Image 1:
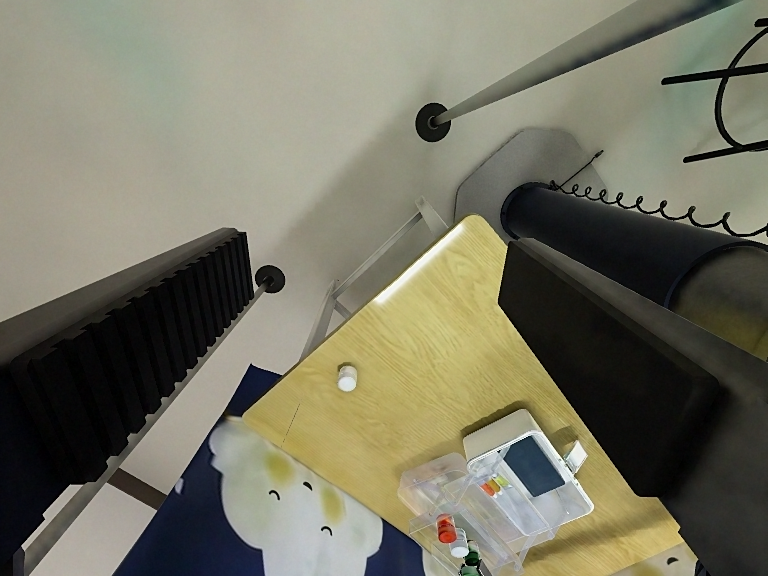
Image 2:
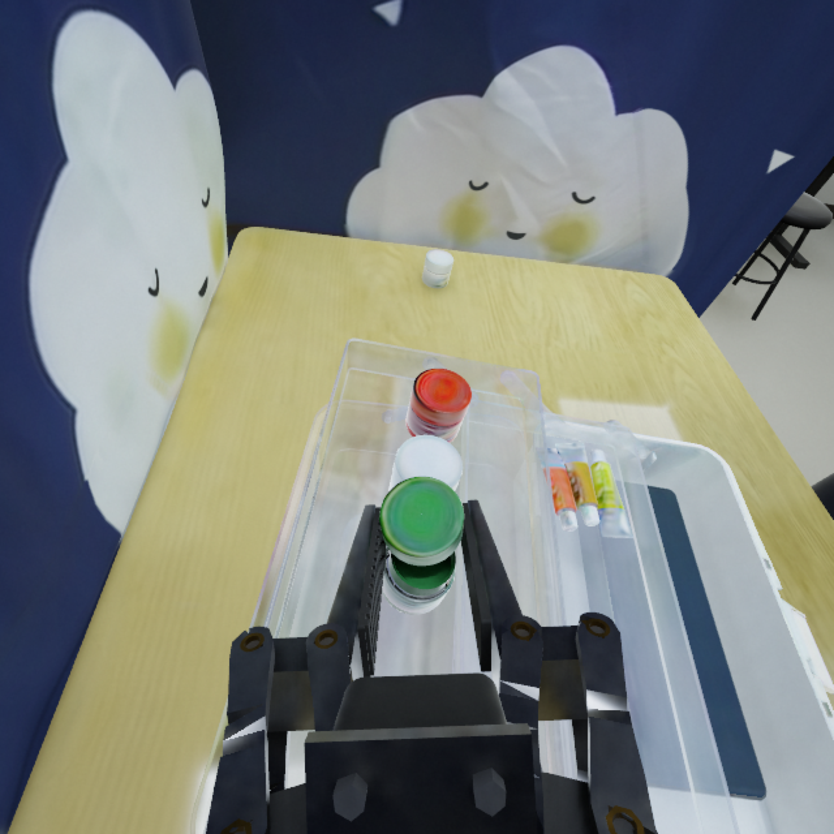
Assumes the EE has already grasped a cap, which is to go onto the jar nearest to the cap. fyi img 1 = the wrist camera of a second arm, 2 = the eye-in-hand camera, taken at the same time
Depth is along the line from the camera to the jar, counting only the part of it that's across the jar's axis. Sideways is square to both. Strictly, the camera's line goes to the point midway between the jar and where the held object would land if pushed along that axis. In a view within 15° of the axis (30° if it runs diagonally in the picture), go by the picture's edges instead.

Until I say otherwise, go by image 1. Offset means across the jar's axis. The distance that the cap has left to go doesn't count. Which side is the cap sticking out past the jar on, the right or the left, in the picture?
left

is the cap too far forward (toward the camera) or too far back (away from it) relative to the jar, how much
too far forward, 5.5 mm

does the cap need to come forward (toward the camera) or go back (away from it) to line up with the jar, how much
back, 5.5 mm

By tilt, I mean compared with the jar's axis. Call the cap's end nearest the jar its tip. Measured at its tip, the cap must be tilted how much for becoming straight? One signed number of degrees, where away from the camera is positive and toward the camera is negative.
+10°

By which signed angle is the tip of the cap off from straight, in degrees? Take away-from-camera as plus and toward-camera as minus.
-10°

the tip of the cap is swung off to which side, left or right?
right

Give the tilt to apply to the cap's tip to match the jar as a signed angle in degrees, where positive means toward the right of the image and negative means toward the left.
-8°

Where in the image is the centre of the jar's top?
(472, 562)

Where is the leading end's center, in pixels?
(470, 569)

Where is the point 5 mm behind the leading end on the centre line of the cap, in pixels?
(471, 572)

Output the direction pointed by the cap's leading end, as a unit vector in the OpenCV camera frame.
[0.10, -0.56, 0.82]

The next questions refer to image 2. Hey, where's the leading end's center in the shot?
(422, 524)

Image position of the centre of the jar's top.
(423, 555)

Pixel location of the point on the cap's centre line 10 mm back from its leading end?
(421, 515)

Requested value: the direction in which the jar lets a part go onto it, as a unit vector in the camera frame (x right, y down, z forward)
[-0.16, 0.61, 0.77]

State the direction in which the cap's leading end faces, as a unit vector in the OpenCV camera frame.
[0.05, 0.55, 0.83]

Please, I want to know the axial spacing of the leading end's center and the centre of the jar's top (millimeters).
13.7

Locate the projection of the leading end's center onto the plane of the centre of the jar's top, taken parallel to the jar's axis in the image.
(417, 538)

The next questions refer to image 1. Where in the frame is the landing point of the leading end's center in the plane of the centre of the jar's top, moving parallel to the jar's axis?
(469, 561)
